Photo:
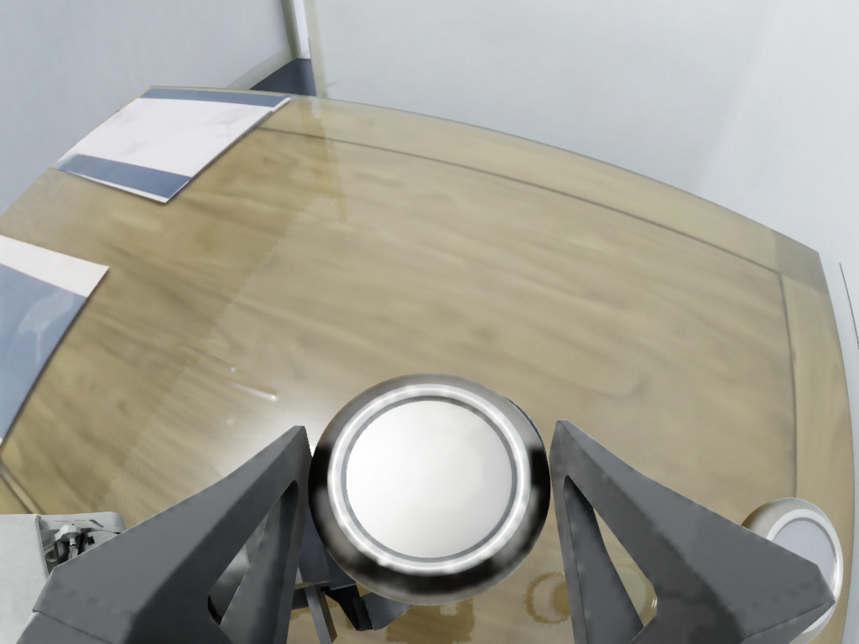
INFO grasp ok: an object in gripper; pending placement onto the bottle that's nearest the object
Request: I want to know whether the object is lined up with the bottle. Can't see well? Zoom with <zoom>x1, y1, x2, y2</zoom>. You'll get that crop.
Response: <zoom>250, 174, 720, 644</zoom>
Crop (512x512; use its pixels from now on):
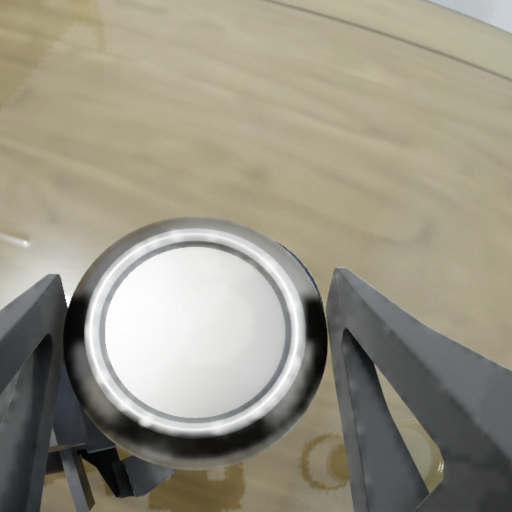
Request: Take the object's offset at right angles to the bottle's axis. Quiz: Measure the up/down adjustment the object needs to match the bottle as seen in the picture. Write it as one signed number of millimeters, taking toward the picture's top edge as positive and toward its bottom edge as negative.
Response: +15 mm
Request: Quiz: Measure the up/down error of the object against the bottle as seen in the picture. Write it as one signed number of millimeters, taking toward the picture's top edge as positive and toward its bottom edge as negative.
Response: -15 mm
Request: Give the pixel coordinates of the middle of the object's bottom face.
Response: (195, 340)
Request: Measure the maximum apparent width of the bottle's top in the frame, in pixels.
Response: 191 px
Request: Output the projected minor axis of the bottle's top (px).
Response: 179 px
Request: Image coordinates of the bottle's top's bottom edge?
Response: (232, 409)
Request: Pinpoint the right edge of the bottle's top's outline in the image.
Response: (325, 310)
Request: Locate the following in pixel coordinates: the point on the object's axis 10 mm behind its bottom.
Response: (195, 330)
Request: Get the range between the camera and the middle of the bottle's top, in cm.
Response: 15.1 cm
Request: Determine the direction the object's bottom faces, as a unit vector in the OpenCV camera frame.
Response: [0.01, 0.57, 0.82]
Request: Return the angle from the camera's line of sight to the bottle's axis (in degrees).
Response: 17.1°
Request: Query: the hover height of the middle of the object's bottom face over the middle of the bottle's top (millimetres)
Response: 26 mm
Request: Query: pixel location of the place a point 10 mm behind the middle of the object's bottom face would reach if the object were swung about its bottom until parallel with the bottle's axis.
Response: (195, 330)
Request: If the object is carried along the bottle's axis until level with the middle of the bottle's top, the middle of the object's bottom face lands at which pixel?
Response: (195, 360)
